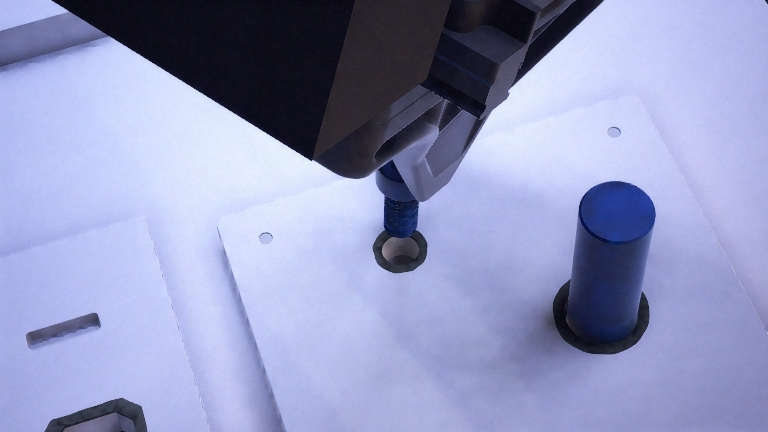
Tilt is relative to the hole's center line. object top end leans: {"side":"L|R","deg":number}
{"side":"R","deg":3.3}

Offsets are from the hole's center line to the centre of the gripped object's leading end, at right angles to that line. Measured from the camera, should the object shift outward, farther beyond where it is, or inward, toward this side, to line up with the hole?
Inward
